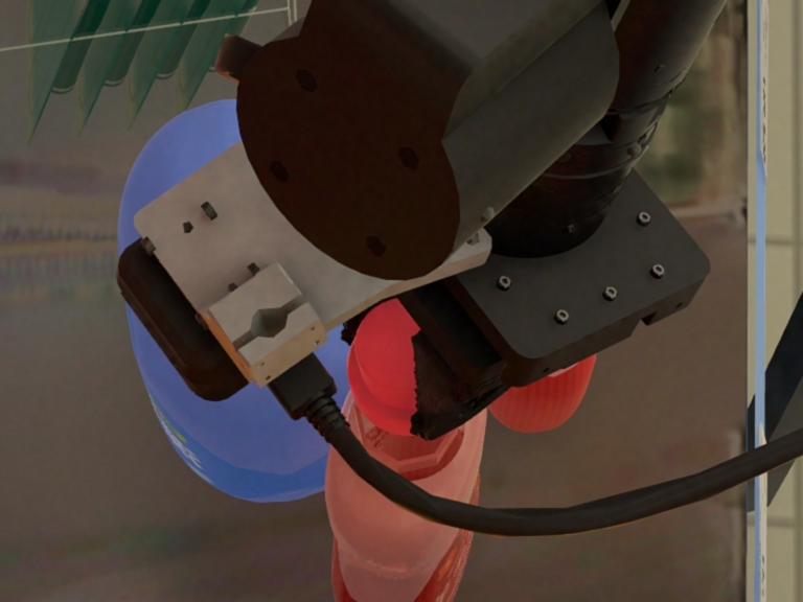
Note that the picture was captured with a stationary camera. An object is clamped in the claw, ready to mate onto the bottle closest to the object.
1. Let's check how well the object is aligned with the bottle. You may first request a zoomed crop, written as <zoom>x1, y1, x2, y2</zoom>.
<zoom>290, 250, 560, 520</zoom>
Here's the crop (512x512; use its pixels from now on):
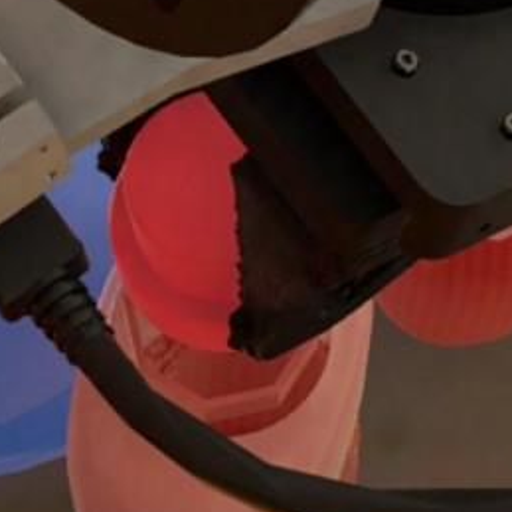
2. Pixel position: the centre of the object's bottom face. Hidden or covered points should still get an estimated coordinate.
[232, 239]
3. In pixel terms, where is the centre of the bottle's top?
[220, 315]
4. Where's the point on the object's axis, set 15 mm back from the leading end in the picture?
[223, 204]
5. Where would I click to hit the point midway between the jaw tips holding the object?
[215, 246]
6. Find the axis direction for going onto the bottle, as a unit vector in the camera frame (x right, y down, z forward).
[0.00, 0.34, 0.94]
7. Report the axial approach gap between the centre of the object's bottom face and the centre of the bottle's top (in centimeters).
1.23 cm
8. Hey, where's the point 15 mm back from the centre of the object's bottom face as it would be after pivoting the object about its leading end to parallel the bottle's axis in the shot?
[232, 208]
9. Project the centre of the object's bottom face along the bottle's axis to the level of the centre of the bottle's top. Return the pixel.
[232, 263]
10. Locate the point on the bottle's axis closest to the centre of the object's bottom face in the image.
[220, 291]
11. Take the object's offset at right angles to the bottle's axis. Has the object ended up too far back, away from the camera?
Yes
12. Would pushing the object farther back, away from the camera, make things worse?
Yes
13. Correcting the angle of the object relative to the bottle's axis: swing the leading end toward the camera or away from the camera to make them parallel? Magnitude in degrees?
Away, 2 degrees
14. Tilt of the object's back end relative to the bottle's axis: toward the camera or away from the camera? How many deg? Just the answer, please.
Away, 2 degrees
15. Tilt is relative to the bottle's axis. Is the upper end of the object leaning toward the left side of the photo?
Yes
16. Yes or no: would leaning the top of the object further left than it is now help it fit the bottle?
no
